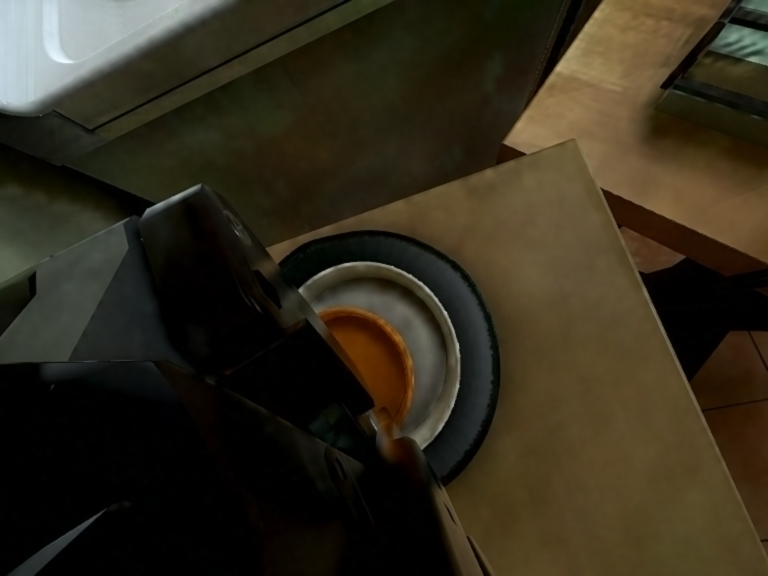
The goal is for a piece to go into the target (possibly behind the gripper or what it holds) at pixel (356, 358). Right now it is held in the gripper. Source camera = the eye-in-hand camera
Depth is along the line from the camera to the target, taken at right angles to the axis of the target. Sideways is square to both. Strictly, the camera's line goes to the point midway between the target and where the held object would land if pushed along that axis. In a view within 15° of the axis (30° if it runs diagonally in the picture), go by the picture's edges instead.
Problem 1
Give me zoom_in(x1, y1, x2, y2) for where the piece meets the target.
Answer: zoom_in(80, 180, 470, 570)
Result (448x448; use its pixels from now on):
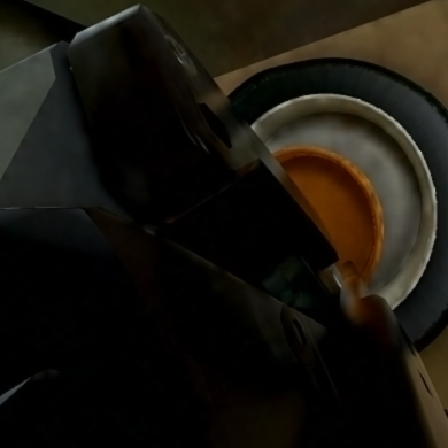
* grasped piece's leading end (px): (310, 223)
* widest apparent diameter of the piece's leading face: 152 px
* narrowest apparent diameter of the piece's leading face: 138 px
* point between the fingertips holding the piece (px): (337, 292)
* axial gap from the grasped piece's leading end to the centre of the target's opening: 5 mm
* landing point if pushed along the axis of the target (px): (314, 221)
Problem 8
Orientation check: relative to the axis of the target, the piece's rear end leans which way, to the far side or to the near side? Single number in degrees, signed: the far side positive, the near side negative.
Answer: 1
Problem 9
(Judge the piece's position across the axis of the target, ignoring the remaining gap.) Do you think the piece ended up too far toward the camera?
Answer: No
